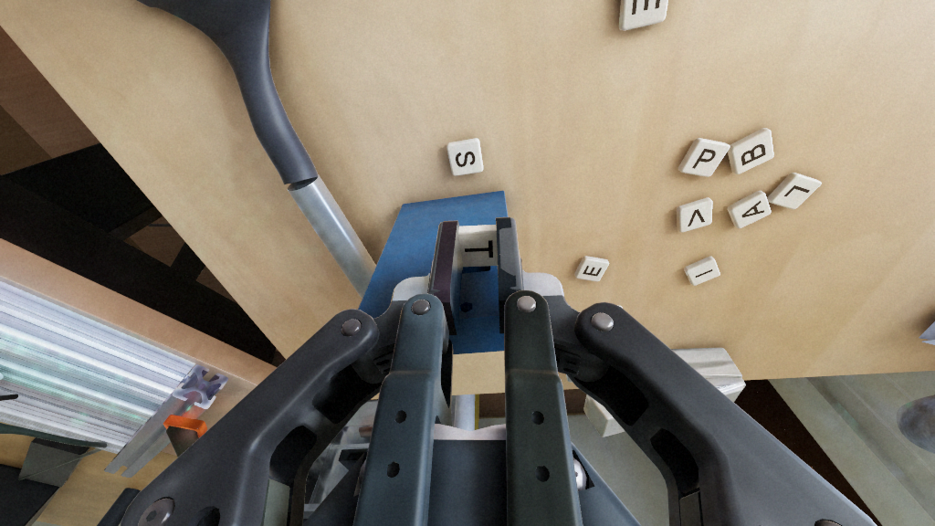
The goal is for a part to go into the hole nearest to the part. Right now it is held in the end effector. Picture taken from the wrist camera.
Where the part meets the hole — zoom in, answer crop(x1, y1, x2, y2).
crop(410, 210, 540, 340)
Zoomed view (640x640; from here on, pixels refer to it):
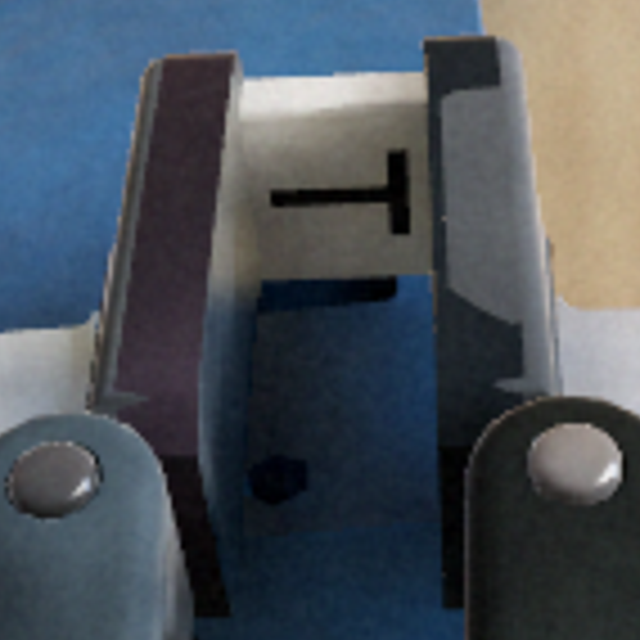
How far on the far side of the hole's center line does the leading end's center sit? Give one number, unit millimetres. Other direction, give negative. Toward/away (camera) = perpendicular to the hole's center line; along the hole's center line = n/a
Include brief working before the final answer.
Leading end at (345, 266), hole at (285, 291)
Gap along the axis ≈ 4.5 mm
Pushed straight in, it lands at (352, 305)
Its miss has a component of 26.9 px closer to the camera
Scale that way ≈ 6.99 px/mm
Offset = 26.9 / 6.99 = 3.8 mm
So: -3.8
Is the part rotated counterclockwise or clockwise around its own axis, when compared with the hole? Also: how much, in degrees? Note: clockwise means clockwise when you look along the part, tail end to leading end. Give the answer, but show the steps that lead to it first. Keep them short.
Across its leading end, its midline runs from (238, 270) to (454, 262)
Matched to the hole, that would run from (238, 271) to (454, 261)
So it's rolled about 1° clockwise
So: clockwise, 1 deg
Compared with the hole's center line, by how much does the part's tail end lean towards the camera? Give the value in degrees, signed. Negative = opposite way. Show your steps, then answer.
If it were straight, the part would be seen about 52° from end-on
It's seen about 47° from end-on
Its tail end leans 52 - 47 = 5° closer to the camera, so its leading end points farther from the camera
So: 5
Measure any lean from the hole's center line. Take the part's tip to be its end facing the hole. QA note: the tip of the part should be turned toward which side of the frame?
Right
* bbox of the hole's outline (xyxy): [172, 259, 398, 323]
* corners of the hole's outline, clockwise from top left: (177, 283), (396, 259), (398, 299), (172, 323)
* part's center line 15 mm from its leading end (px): (335, 129)
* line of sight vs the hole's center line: 52 deg
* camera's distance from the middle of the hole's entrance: 13.9 cm
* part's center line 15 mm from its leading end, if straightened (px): (320, 120)
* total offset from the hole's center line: 6.8 mm
